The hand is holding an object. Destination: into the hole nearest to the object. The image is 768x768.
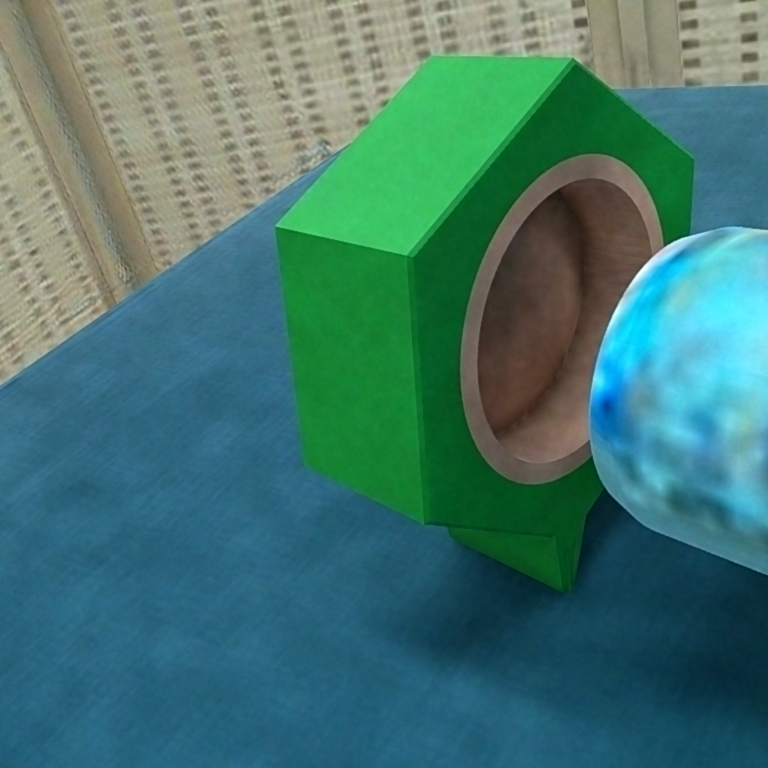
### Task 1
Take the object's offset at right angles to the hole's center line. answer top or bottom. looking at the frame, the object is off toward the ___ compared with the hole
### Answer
bottom
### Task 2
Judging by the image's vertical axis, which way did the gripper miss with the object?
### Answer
Down
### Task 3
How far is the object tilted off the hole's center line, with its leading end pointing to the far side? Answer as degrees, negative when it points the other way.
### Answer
2
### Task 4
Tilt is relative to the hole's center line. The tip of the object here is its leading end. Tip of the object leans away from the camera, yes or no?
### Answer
Yes
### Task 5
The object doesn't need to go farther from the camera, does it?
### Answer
No, it doesn't.
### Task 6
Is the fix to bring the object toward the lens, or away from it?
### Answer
Toward the lens, 4.1 mm.
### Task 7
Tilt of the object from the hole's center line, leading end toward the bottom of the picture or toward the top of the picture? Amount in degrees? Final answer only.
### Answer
down, 1°
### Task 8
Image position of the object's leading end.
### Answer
[671, 374]
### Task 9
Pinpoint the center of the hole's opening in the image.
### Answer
[573, 325]
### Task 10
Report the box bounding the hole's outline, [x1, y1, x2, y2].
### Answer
[477, 179, 652, 462]
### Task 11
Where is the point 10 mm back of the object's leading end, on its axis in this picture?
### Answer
[722, 387]
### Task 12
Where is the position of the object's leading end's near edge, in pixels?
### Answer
[594, 356]
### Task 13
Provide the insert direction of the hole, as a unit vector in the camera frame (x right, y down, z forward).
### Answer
[-0.68, -0.25, 0.69]
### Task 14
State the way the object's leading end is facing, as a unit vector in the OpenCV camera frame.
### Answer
[-0.67, -0.23, 0.71]
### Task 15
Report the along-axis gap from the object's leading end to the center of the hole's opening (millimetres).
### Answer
20.6 mm
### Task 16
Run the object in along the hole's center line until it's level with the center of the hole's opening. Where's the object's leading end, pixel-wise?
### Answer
[578, 349]
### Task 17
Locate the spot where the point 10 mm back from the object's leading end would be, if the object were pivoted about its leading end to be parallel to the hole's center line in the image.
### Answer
[722, 388]
